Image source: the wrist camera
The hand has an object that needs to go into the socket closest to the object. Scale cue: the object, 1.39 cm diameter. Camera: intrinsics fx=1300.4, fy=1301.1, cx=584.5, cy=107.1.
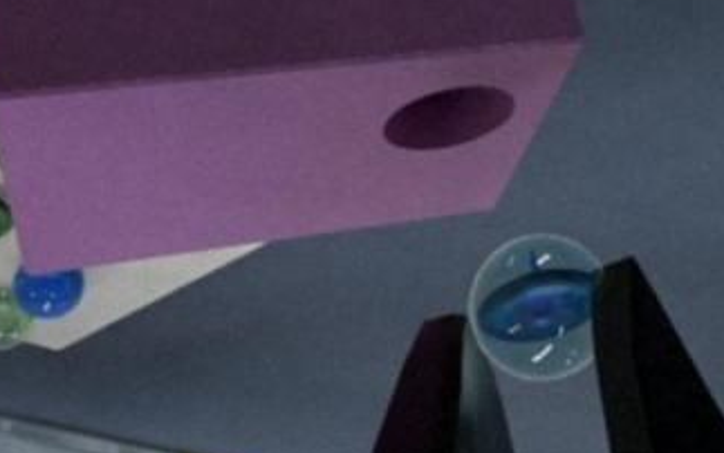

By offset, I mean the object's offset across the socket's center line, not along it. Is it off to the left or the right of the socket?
right
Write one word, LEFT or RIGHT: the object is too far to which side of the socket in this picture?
RIGHT
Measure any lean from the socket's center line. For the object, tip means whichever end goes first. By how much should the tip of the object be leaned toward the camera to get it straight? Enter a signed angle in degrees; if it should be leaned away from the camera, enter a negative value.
16°
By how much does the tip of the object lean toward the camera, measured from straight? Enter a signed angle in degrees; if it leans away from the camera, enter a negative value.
-16°
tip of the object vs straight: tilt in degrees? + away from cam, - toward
+16°
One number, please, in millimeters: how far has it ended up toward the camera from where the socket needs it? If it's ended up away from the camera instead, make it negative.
+3.2 mm
